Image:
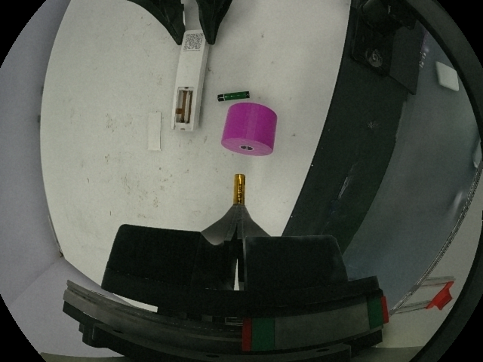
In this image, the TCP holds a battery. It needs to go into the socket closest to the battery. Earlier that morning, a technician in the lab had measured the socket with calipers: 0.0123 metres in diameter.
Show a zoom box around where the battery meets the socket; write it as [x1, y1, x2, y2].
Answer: [180, 120, 290, 230]
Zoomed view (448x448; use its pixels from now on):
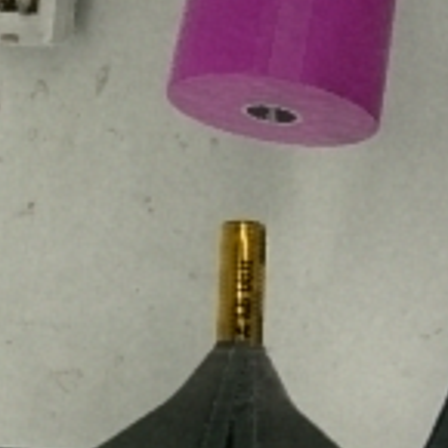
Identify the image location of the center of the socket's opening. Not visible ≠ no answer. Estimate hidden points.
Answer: (271, 114)
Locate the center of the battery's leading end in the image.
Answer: (243, 224)
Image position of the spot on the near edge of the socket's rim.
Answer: (273, 106)
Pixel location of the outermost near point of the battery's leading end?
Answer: (244, 219)
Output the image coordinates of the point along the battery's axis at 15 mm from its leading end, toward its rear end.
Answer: (241, 291)
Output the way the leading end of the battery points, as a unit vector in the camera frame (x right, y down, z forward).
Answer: [0.03, -0.99, 0.17]
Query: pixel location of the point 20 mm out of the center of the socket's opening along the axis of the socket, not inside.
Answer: (257, 194)
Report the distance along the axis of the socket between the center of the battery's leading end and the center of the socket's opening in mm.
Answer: 28.9 mm
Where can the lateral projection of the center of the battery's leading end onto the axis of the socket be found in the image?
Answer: (250, 231)
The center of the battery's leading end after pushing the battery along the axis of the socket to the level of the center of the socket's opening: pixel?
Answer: (265, 101)
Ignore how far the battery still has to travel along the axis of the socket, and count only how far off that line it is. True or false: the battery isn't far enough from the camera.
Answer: True
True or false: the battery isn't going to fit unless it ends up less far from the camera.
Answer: False
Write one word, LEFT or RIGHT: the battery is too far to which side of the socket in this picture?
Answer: LEFT
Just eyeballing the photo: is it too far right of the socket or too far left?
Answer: It's too far left.
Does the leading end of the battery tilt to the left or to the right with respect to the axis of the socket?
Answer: left
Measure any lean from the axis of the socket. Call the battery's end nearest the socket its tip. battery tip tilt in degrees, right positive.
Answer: -8
